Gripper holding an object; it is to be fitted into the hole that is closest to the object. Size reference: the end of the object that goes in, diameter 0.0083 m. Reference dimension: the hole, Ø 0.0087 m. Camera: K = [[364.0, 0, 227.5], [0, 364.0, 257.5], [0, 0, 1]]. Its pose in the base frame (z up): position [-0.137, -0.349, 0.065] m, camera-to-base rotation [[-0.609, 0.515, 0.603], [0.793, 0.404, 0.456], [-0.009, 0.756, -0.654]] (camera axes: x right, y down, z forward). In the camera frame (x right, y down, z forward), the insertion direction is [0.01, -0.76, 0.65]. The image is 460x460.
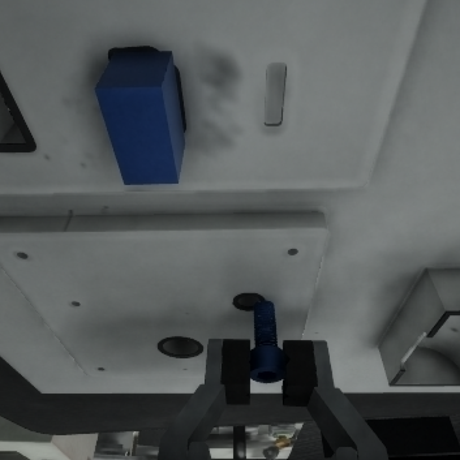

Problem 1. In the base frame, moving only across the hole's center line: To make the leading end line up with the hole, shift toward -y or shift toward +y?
-y
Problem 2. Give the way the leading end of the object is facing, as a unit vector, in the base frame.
[0.01, 0.02, -1.00]
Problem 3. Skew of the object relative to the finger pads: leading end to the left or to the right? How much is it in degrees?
1.0° left
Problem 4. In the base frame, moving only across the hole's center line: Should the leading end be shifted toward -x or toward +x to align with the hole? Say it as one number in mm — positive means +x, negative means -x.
3
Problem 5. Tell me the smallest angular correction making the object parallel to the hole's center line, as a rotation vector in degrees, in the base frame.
[-1, 0, 0]
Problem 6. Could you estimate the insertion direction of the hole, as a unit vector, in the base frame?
[0.00, 0.00, -1.00]
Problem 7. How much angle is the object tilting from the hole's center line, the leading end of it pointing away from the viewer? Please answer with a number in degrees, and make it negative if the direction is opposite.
1.1
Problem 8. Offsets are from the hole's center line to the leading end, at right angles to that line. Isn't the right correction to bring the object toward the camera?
Yes
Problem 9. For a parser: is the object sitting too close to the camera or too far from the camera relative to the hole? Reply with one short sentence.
It is too far from the camera.
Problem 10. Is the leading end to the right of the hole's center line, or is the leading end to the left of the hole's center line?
Right
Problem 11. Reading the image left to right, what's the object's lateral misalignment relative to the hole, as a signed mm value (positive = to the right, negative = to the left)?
+6 mm
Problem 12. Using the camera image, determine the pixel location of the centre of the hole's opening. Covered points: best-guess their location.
(249, 302)
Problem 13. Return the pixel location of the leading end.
(263, 305)
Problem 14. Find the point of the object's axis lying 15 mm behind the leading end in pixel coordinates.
(265, 339)
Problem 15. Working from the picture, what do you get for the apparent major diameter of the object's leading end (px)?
21
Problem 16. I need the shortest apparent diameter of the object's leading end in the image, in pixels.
12
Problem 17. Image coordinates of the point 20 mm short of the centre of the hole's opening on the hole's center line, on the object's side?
(250, 349)
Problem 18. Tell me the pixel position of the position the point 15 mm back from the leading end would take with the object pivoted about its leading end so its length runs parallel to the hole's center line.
(266, 340)
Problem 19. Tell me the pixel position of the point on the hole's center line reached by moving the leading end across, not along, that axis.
(249, 303)
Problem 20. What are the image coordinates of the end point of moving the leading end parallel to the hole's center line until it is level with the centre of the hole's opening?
(263, 303)
